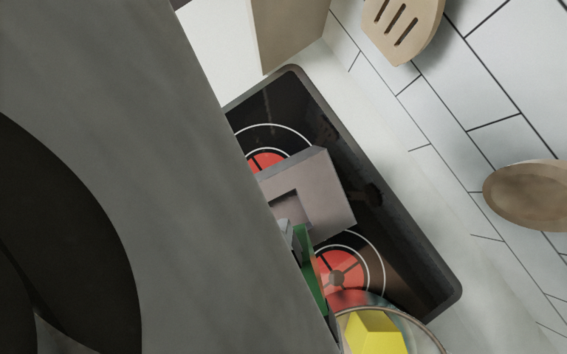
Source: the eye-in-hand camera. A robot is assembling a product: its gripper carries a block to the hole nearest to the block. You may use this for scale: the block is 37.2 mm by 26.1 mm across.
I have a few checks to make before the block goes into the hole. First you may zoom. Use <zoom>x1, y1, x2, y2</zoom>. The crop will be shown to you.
<zoom>160, 140, 350, 330</zoom>
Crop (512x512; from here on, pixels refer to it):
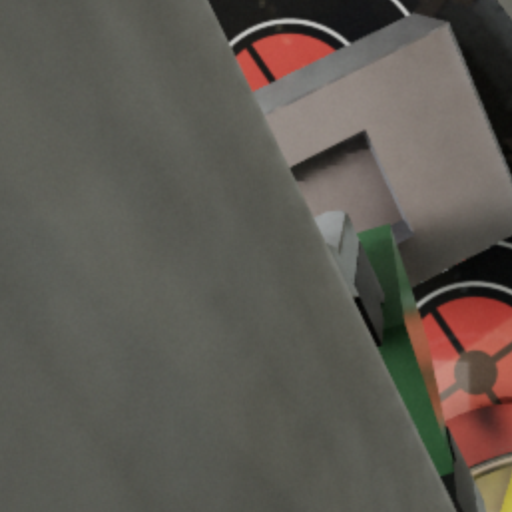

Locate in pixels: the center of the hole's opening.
(313, 223)

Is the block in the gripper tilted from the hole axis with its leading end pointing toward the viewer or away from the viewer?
Away

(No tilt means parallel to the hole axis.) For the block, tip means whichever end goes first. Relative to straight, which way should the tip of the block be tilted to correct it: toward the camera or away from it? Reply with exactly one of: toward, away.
toward

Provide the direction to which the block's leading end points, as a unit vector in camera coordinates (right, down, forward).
[0.03, -0.19, 0.98]

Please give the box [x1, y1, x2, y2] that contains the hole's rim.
[204, 129, 414, 313]

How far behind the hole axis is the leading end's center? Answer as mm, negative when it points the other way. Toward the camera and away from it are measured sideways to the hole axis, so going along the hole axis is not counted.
9.0

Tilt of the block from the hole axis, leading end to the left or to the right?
Right

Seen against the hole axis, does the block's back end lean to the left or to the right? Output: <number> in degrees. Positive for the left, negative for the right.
11

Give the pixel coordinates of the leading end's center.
(321, 307)

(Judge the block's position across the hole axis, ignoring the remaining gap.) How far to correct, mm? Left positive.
-4.0 mm

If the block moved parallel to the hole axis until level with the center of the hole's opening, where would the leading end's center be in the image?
(307, 262)

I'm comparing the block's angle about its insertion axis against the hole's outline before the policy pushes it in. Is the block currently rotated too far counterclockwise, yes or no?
No.

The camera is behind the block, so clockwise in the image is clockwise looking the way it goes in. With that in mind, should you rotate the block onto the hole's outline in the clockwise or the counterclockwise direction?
Rotate it in the counterclockwise direction.

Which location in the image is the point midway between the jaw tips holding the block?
(368, 361)
